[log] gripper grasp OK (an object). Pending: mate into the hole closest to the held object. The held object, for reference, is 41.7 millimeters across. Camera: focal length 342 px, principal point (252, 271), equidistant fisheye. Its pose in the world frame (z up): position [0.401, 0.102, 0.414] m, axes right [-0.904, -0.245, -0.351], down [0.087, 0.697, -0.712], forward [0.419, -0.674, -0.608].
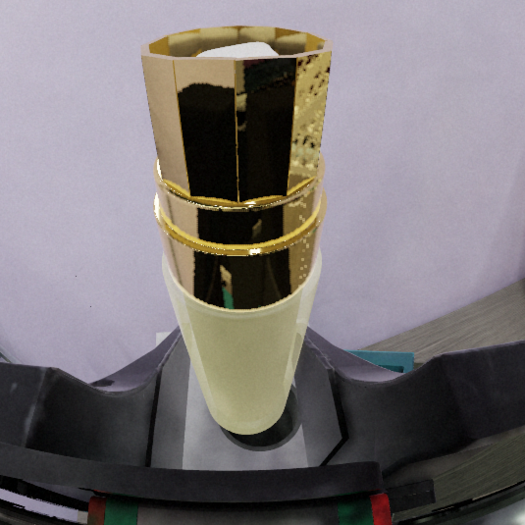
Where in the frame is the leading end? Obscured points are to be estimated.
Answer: (246, 397)
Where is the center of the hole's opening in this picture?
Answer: (259, 409)
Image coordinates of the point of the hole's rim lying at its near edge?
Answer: (261, 446)
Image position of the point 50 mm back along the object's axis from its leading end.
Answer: (244, 357)
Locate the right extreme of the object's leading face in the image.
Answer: (285, 396)
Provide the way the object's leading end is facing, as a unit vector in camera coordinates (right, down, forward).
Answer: [0.00, 0.65, 0.76]
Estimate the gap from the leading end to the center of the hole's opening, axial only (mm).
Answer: 9 mm
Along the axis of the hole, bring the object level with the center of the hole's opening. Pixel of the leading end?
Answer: (246, 403)
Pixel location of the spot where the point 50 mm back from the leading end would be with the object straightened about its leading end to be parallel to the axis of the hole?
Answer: (243, 356)
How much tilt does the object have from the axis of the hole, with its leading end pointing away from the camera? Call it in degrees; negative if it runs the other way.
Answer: 1
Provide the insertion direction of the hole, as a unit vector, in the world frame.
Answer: [0.36, -0.06, -0.93]
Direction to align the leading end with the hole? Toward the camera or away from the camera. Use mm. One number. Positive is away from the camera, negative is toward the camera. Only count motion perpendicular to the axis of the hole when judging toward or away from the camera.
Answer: -4
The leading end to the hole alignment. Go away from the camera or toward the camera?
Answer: toward
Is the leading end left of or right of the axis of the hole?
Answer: left
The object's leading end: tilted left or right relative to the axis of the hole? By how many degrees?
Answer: left, 1°
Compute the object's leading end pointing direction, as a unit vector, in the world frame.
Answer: [0.38, -0.06, -0.92]
